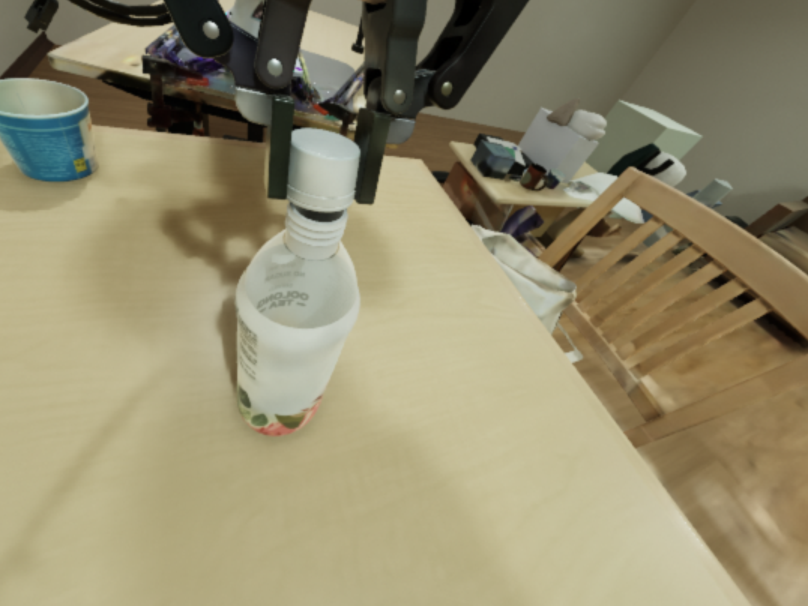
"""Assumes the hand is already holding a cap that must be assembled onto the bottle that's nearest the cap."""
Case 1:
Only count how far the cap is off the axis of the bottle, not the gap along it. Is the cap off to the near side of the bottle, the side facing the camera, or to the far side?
far

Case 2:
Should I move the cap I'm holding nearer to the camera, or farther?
I should move it nearer.

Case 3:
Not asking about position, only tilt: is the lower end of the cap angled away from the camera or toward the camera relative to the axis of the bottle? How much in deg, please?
5.8 degrees toward

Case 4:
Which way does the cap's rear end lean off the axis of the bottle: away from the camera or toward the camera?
away
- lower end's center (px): (317, 192)
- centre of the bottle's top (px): (319, 206)
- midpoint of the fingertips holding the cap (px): (318, 194)
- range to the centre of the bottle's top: 14.7 cm
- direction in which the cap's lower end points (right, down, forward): [-0.26, 0.77, 0.59]
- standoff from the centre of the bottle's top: 0.21 cm
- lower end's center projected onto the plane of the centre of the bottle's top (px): (316, 196)
